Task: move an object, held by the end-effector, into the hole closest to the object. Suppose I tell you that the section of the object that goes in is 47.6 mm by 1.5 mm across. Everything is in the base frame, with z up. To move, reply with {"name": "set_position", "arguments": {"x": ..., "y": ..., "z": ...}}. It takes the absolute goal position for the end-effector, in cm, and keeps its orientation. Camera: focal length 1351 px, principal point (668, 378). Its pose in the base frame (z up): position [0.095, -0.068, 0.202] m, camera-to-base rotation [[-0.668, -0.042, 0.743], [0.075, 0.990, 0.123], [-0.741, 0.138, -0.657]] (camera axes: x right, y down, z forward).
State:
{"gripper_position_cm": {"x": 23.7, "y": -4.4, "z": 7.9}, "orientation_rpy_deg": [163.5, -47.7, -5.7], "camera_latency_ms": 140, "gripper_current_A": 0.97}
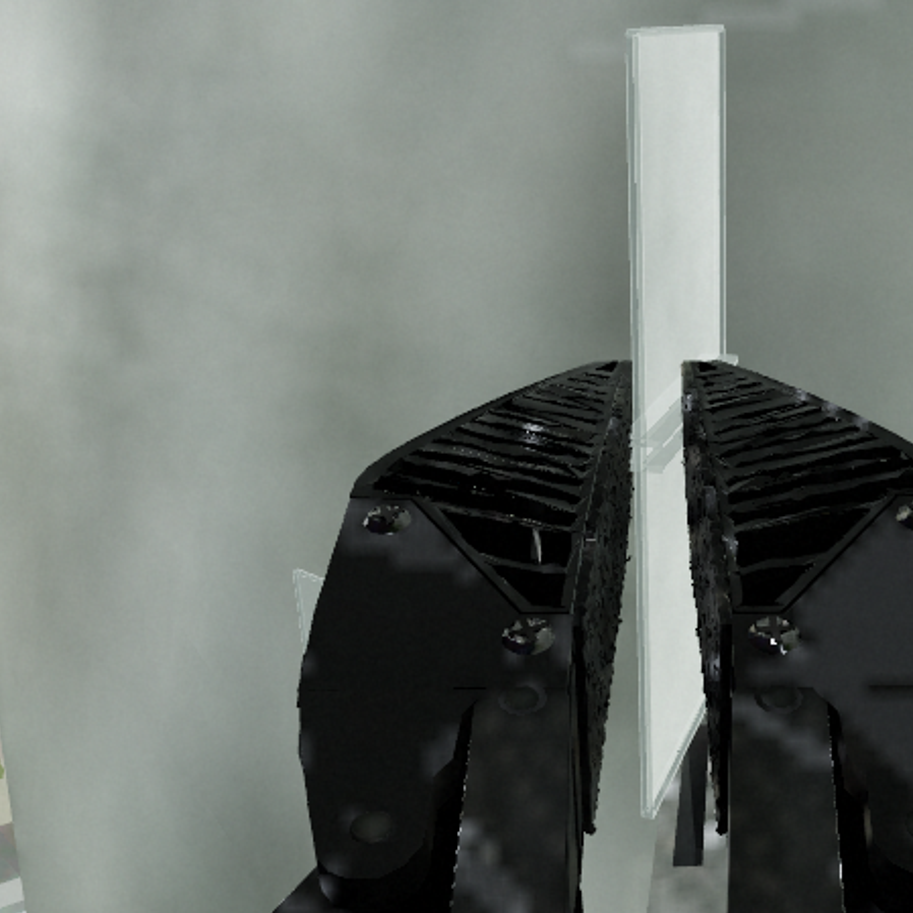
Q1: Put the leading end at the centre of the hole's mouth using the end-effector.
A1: {"name": "set_position", "arguments": {"x": 23.3, "y": -3.8, "z": 8.2}}
